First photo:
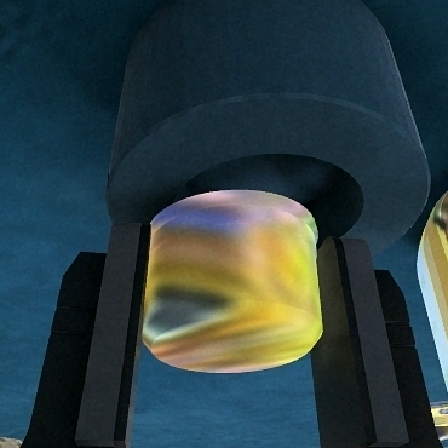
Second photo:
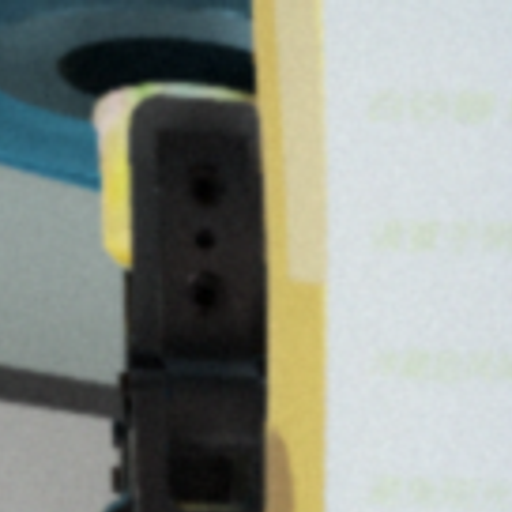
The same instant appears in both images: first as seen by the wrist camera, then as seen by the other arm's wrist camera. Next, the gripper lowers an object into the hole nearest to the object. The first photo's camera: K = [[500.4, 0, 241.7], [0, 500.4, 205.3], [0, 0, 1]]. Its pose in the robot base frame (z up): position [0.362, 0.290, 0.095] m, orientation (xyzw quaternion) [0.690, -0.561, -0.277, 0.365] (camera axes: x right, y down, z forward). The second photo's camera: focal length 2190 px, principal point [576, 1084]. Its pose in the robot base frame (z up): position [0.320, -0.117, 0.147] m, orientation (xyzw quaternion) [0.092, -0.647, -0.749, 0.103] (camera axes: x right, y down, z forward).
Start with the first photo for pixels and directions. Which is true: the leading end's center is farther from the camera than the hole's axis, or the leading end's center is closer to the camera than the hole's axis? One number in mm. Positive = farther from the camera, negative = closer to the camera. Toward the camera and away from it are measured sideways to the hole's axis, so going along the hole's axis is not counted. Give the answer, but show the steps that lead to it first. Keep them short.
The first photo: leading end at [231, 236], hole at [267, 215]
The second photo: leading end at [197, 115], hole at [178, 77]
Let g be the gap along the axis, d the offset away from the first photo's camera, and s the offset to the right in the first photo
s ≈ -7.6 mm
In the first photo it looks 4.0 mm out along the axis: 0.83 g + 0.56 d + 0.02 s = 4.0
In the second photo it looks 3.1 mm across the axis (right is positive): 0.99 d - 0.15 s = 3.1
Solving: g = 3.7 mm, d = 2.0 mm
=> 2.0
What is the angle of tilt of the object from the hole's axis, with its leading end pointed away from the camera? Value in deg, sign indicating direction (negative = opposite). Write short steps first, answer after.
If it were straight, the object would be seen about 58° from end-on
It's seen about 59° from end-on
Its rear end leans 59 - 58 = 1° farther from the camera, so its leading end points closer to the camera
=> -1
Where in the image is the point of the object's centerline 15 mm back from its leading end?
[233, 304]
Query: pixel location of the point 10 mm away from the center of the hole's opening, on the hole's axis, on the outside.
[270, 256]
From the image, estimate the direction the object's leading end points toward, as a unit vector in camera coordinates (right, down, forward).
[-0.03, -0.82, 0.57]
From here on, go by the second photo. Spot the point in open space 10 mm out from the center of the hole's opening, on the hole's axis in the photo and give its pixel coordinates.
[179, 141]
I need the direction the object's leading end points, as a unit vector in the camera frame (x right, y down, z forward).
[-0.01, -0.99, -0.14]
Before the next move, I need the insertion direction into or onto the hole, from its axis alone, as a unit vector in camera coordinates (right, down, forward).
[0.00, -0.99, -0.14]
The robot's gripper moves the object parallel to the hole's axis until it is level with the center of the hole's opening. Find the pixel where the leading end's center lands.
[197, 91]
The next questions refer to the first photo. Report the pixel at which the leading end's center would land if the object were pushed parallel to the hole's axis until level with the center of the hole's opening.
[231, 221]
